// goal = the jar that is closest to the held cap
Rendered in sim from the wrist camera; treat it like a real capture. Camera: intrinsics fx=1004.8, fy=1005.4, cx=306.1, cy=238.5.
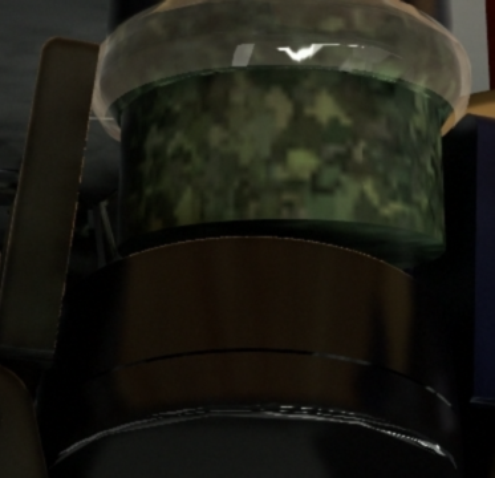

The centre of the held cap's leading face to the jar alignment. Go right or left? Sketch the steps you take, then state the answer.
Leading end at (250, 346), jar at (282, 254)
Gap along the axis ≈ 11.7 mm
Pushed straight on, it lands at (250, 255)
Its miss has a component of 31.9 px left
Scale that way ≈ 7.84 px/mm
Offset = 31.9 / 7.84 = 4.1 mm
Answer: Right
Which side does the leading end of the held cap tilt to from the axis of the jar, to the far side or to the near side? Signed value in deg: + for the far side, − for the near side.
23
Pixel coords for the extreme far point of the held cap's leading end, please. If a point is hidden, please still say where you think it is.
(252, 427)
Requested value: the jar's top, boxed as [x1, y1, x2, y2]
[116, 218, 445, 279]
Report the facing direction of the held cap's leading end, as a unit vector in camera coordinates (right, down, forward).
[-0.03, -0.83, 0.56]
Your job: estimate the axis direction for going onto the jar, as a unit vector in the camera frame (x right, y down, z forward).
[-0.01, -0.98, 0.20]
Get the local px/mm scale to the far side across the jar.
1.4
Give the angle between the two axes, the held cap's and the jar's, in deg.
23°
